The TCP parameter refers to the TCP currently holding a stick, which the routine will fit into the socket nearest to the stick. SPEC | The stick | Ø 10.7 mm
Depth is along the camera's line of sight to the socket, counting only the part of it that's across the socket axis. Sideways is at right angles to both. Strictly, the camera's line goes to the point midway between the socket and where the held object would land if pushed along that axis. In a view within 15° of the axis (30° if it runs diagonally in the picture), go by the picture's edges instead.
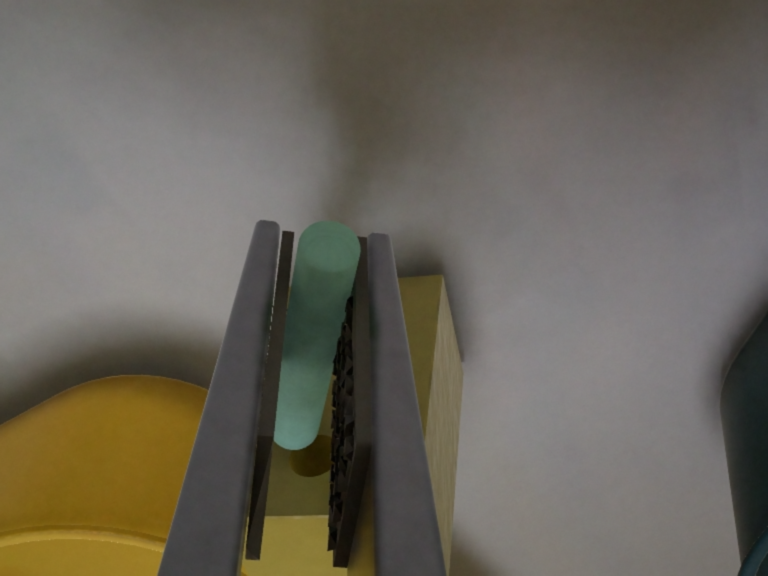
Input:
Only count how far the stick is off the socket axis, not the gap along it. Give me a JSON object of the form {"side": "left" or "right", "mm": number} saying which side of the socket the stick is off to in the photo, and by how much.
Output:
{"side": "left", "mm": 1.9}
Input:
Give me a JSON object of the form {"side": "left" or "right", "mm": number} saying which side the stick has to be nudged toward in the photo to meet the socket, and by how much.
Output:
{"side": "right", "mm": 1.9}
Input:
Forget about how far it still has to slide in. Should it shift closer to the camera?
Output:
Yes
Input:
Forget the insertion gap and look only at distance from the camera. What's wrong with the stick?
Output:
Too far from the camera.
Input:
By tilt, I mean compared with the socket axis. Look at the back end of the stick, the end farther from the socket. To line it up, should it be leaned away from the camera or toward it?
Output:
Away
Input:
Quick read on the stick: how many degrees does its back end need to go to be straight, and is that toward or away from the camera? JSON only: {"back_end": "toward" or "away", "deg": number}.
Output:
{"back_end": "away", "deg": 26}
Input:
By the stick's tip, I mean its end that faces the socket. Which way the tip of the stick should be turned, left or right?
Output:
It should be turned to the right.
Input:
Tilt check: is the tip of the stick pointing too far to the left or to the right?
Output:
left
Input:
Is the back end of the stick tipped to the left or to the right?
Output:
right
